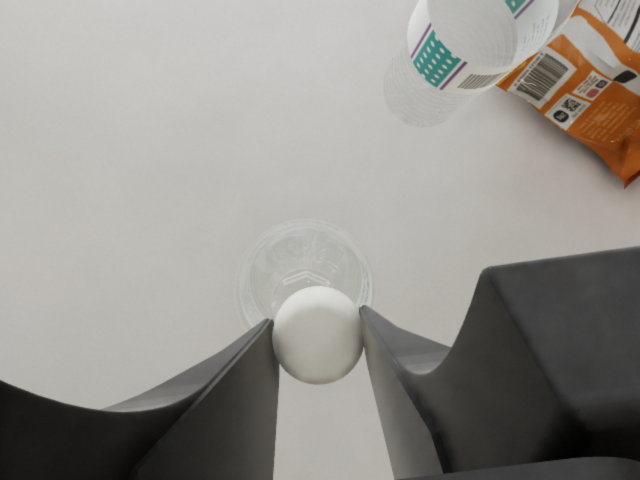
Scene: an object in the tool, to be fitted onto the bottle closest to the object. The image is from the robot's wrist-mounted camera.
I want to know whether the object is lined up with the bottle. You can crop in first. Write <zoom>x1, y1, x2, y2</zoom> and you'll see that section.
<zoom>250, 250, 420, 420</zoom>
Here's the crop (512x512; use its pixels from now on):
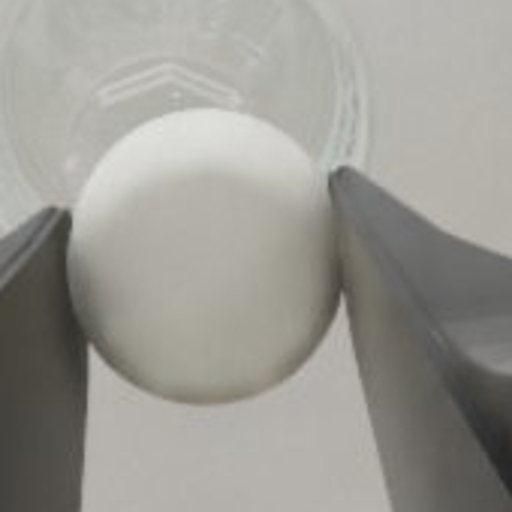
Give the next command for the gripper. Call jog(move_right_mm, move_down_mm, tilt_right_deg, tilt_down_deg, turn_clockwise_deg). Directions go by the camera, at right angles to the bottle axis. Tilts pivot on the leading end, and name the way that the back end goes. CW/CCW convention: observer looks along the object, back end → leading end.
jog(-4.2, -5.9, 2, -5, 0)
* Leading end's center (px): (206, 239)
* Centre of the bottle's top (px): (167, 171)
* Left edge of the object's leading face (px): (73, 238)
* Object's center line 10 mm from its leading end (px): (205, 270)
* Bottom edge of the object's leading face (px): (207, 368)
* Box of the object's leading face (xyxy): [74, 109, 339, 367]
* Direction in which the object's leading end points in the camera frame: [0.02, -0.10, 0.99]
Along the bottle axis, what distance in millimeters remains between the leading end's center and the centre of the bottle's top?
Unclear when looking along the axis: about 0 to 14 mm. A look from the side would settle it.
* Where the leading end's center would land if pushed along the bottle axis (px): (205, 223)
